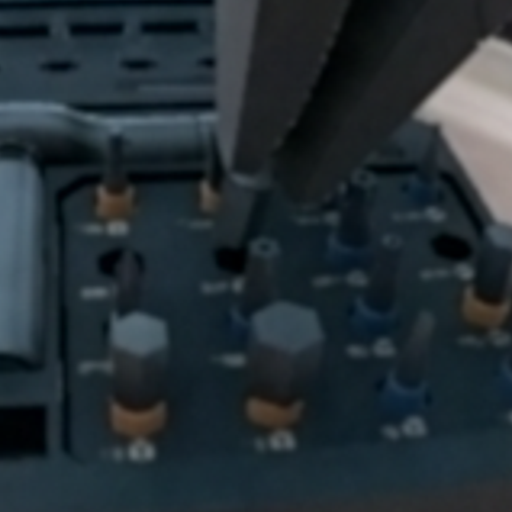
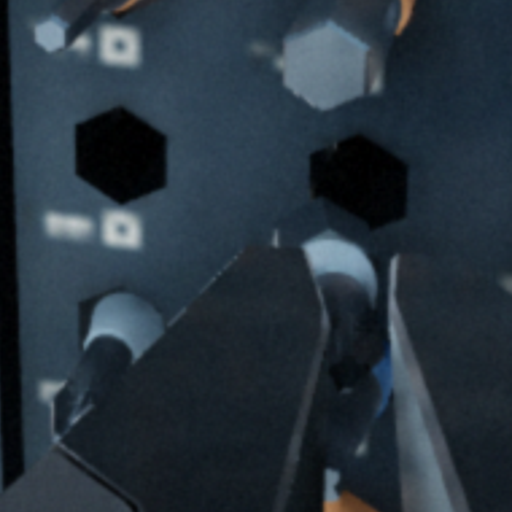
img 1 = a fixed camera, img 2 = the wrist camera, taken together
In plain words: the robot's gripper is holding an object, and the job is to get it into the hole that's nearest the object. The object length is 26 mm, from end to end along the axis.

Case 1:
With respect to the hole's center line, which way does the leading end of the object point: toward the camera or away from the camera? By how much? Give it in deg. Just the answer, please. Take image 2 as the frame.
Away, 17°

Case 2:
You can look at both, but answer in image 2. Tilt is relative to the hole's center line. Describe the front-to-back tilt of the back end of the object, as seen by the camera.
Leaning toward the camera

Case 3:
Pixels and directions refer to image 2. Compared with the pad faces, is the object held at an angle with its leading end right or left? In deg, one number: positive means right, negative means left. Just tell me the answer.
-1

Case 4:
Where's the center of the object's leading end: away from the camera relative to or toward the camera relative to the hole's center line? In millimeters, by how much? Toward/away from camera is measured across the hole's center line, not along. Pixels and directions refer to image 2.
Away, 2.7 mm

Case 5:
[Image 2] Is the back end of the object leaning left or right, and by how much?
Right, 9°

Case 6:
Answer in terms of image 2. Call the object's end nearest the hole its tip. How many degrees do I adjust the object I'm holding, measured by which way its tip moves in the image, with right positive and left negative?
9°
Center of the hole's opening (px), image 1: (237, 258)
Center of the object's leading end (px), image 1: (231, 240)
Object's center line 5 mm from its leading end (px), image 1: (240, 209)
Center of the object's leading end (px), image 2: (319, 245)
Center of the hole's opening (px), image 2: (358, 185)
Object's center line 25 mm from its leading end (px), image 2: (347, 367)
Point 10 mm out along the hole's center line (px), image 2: (331, 250)
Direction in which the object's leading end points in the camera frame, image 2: [0.01, -0.11, 0.99]
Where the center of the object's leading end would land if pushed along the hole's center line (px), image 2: (334, 210)
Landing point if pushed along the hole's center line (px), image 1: (228, 268)

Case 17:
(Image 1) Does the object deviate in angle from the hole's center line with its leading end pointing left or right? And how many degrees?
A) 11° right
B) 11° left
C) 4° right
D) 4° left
B

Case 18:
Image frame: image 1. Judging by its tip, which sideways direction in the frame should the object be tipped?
Right

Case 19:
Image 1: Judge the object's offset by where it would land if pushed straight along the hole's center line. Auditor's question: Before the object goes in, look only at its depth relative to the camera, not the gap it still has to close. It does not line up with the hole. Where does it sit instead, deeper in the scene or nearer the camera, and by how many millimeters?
Nearer the camera, 2.6 mm

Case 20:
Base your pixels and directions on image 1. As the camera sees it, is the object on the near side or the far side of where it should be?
the near side
